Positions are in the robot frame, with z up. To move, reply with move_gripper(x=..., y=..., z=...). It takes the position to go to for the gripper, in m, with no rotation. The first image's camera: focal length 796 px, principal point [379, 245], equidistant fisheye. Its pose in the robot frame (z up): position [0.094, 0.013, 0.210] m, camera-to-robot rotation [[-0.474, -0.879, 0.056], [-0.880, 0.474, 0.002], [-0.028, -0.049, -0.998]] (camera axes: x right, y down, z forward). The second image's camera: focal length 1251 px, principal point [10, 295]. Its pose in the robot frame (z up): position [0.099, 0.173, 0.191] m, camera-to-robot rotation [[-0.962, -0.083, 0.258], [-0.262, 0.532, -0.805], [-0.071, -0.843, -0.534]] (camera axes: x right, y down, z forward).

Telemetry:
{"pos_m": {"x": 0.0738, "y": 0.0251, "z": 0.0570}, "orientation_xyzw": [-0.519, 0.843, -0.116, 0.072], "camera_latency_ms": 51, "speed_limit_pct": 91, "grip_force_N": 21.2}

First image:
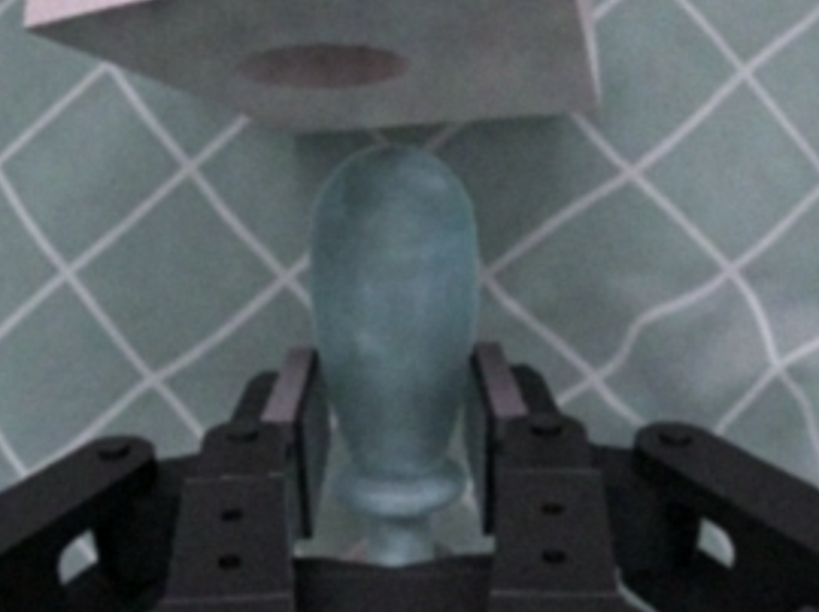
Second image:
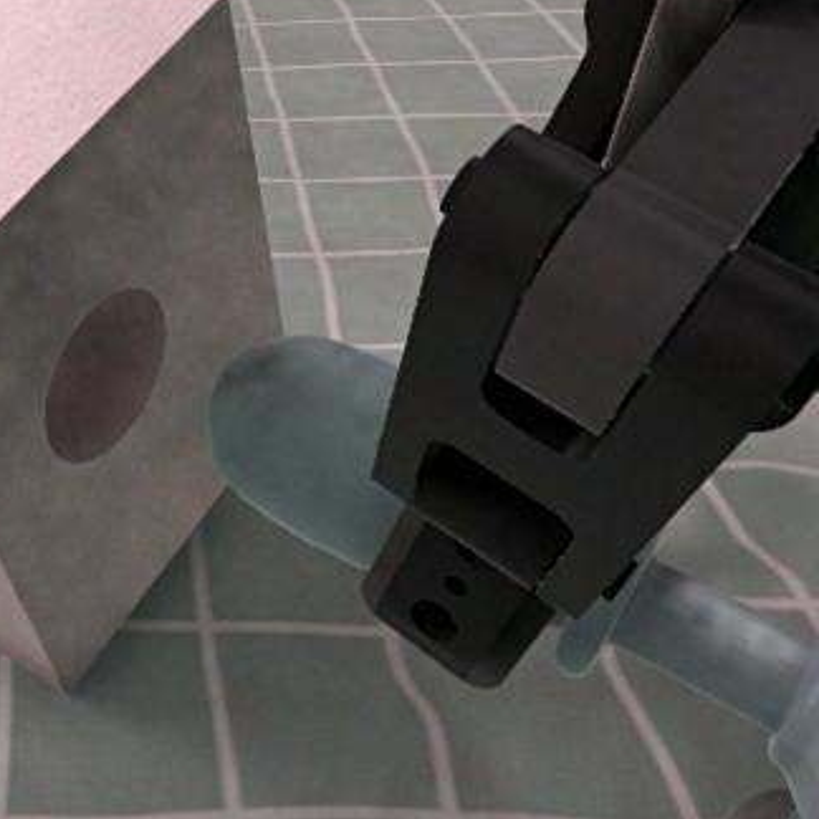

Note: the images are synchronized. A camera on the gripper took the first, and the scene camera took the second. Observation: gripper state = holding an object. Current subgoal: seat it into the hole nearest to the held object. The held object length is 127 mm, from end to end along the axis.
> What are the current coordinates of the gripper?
{"x": 0.0738, "y": 0.0251, "z": 0.0570}
